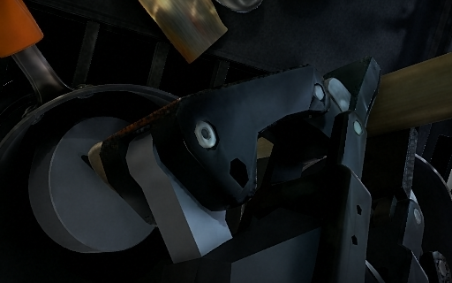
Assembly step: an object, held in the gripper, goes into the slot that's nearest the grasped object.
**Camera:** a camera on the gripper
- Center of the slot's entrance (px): [114, 182]
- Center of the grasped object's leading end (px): [108, 182]

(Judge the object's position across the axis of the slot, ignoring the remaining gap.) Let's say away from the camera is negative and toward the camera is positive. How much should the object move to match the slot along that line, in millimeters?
-4.6 mm

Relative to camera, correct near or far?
Far
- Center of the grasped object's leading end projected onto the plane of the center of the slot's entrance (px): [108, 182]
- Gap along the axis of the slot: 0.6 mm
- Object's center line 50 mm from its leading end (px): [149, 171]
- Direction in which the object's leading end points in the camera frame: [-0.67, 0.20, 0.71]

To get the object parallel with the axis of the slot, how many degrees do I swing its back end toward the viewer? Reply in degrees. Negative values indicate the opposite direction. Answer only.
-3.4

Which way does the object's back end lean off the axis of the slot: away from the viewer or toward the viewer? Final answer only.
Toward
